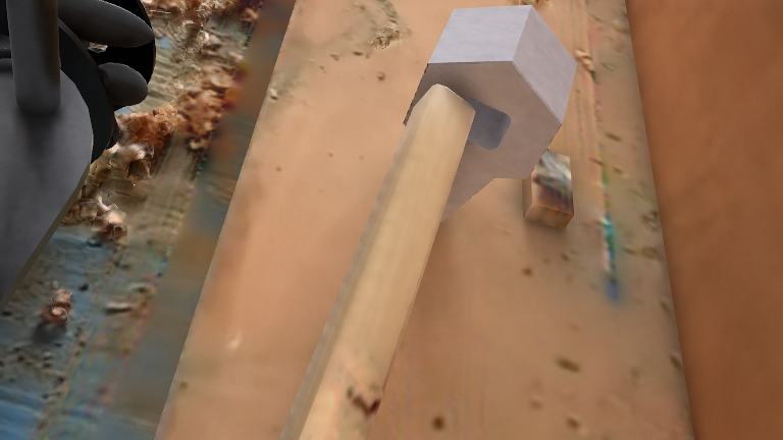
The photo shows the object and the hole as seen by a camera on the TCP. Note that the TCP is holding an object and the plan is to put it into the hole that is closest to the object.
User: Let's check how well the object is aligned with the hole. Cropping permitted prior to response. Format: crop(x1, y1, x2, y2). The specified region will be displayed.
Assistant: crop(320, 20, 570, 270)
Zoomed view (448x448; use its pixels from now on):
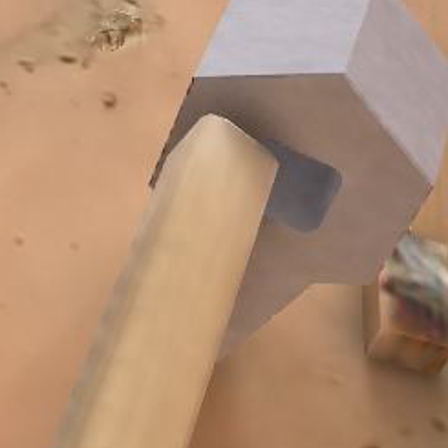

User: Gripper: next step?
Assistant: Swing the object's rear end 4° away from the viewer, pivoting on its leading end. Roll it 16° anticlockwise, as seen from its rear end. Move the object 14.3 mm to the right and 5.9 mm away from the viewer. Then guide it straight in.
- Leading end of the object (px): (224, 157)
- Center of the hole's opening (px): (285, 186)
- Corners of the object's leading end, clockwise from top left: (213, 105), (282, 157), (234, 206), (167, 157)
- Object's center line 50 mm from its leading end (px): (171, 303)
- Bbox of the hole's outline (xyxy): [225, 133, 348, 237]
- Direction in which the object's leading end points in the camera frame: [0.24, -0.64, 0.73]
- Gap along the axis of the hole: 5.6 mm
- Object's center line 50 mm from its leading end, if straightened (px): (157, 314)
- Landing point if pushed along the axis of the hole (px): (230, 141)
